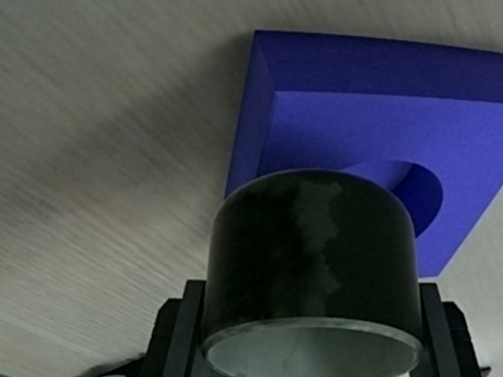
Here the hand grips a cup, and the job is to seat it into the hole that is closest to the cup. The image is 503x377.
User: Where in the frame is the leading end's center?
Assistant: (312, 218)
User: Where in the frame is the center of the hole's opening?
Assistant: (362, 220)
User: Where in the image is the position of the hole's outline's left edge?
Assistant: (280, 248)
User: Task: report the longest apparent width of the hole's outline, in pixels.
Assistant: 173
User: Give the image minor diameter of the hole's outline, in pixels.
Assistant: 96
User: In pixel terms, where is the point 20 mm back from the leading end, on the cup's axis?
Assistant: (312, 279)
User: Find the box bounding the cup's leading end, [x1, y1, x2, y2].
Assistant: [223, 164, 401, 259]
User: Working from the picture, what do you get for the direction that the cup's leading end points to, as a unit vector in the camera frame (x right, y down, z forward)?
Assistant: [0.04, -0.86, 0.51]
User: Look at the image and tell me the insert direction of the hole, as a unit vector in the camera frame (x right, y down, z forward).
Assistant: [-0.19, -0.80, 0.57]
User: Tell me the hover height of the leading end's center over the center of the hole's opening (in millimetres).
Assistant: 14.5
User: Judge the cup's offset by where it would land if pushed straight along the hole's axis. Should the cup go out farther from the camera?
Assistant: Yes
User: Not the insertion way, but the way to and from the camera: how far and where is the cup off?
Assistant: 31.6 mm too close to the camera
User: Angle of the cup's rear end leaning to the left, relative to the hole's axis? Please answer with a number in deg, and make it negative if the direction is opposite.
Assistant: +14
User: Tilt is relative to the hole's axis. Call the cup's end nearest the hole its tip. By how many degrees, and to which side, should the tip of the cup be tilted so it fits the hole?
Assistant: 14° to the left
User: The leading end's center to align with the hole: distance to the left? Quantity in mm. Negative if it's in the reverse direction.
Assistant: -15.0
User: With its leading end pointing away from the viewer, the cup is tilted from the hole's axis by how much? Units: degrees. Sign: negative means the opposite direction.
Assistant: -1
